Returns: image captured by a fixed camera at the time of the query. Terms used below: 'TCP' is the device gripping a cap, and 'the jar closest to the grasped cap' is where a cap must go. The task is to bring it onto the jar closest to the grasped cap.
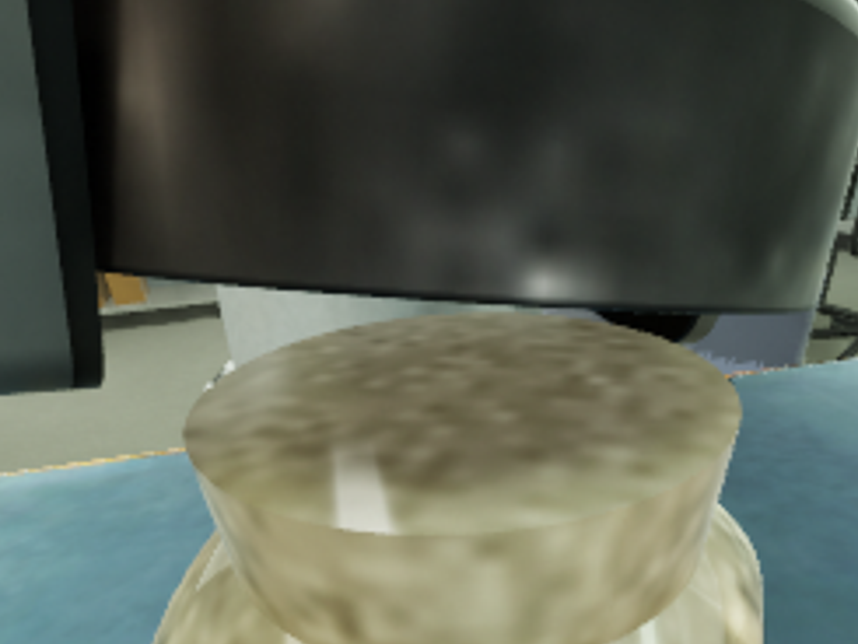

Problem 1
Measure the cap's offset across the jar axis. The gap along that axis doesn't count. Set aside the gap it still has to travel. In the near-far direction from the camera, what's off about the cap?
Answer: It's too far from the camera.

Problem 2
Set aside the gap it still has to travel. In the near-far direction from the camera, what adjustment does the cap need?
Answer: Move it nearer the camera.

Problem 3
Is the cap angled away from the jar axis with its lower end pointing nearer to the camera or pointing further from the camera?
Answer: Nearer

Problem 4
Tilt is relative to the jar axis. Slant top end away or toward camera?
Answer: toward

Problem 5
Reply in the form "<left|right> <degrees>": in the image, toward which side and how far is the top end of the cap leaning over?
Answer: right 6

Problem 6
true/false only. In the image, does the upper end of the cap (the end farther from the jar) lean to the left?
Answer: false
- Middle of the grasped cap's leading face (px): (444, 278)
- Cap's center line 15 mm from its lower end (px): (452, 97)
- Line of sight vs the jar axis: 69°
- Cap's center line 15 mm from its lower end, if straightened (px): (433, 92)
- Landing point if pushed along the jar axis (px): (450, 377)
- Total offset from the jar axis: 2.1 mm
